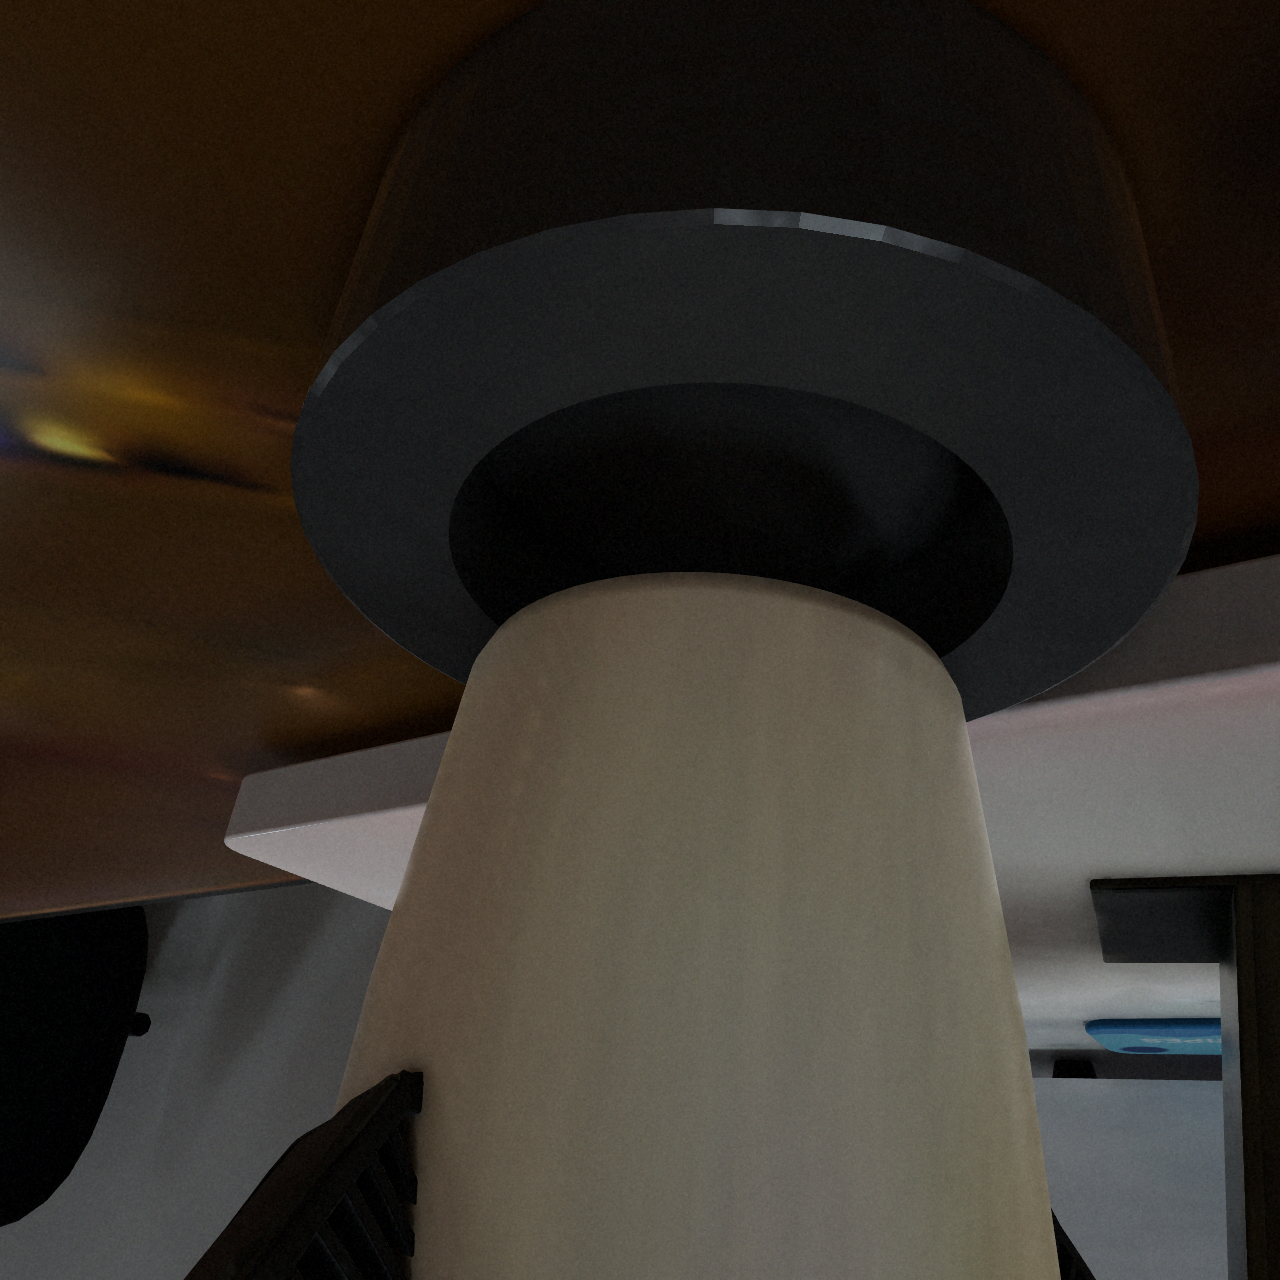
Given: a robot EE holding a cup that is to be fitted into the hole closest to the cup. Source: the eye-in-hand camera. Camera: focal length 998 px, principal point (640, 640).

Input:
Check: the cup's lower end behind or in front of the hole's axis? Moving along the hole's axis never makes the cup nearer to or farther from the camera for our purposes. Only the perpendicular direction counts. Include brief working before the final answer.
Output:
Leading end at (712, 686), hole at (722, 580)
Gap along the axis ≈ 8.5 mm
Pushed straight in, it lands at (715, 635)
Its miss has a component of 54.9 px away from the viewer
Scale that way ≈ 3.74 px/mm
Offset = 54.9 / 3.74 = 14.7 mm
=> behind

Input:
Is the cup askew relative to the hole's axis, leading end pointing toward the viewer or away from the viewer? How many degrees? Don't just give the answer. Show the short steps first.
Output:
Leading end at (712, 686)
50 mm back along its center line: (687, 1061)
If it were straight, that would be at (687, 1060)
The difference has a component of 1.2 px away from the viewer
At about 1.15 px/mm, that's 1.2 / 1.15 = 1.0 mm
Its back end leans asin(1.0 / 50) = 1° that way, so its leading end points toward the viewer
=> toward, 1°

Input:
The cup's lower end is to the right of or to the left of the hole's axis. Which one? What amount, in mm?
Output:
left, 0.4 mm

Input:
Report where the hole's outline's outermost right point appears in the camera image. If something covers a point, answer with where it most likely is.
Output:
(1002, 597)

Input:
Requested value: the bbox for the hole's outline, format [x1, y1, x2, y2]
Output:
[450, 384, 1012, 704]

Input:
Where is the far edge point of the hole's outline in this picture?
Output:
(713, 703)

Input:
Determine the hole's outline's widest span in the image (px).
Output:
564 px

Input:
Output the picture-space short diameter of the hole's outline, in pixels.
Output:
319 px

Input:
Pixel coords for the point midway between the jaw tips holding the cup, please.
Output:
(646, 1029)

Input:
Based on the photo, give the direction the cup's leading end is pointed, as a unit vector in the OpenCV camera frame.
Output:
[0.09, -0.87, 0.48]

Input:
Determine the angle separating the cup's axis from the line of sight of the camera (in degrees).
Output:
64°

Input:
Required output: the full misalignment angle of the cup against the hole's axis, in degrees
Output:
1°
